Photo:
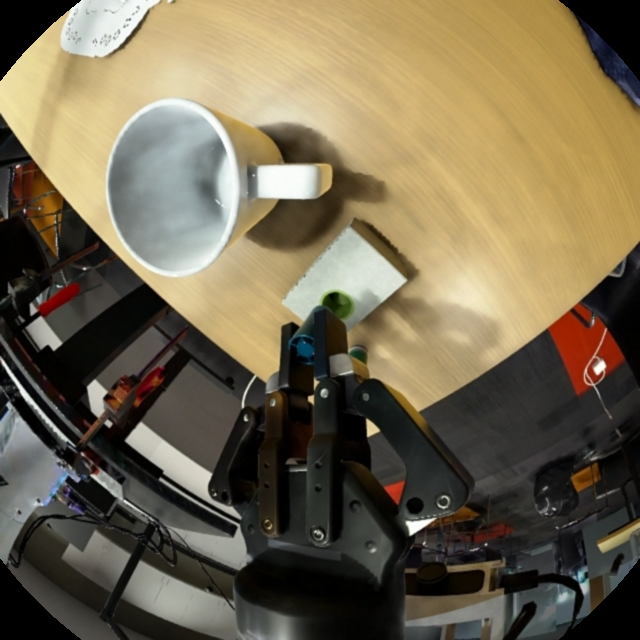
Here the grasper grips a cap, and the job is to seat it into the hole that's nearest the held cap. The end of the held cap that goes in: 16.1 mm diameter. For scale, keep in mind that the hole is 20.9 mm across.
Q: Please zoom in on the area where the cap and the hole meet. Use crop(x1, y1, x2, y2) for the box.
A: crop(290, 260, 410, 380)
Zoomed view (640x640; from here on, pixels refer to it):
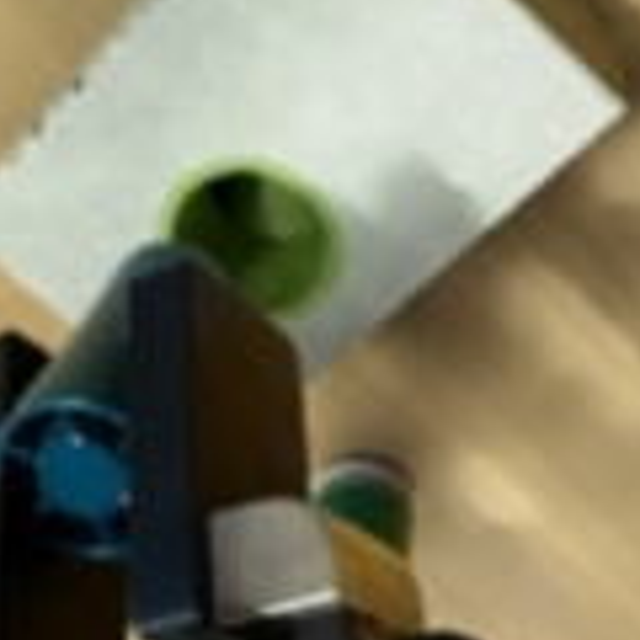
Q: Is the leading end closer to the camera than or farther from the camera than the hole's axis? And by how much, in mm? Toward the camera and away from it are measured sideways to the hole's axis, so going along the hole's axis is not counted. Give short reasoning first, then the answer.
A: Leading end at (172, 294), hole at (250, 244)
Gap along the axis ≈ 25.3 mm
Pushed straight in, it lands at (216, 193)
Its miss has a component of 35.0 px closer to the camera
Scale that way ≈ 6.79 px/mm
Offset = 35.0 / 6.79 = 5.2 mm
=> closer, 5.2 mm
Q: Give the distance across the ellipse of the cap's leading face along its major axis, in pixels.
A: 124 px
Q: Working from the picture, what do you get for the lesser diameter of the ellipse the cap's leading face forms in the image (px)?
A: 103 px
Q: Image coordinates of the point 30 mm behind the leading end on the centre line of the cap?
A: (98, 449)
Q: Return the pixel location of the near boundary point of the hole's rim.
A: (277, 177)
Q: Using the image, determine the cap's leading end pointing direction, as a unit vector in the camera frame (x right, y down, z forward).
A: [0.24, -0.51, 0.82]
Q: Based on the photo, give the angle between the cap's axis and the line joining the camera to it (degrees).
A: 33°
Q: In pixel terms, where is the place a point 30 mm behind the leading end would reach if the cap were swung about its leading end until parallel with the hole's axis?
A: (104, 452)
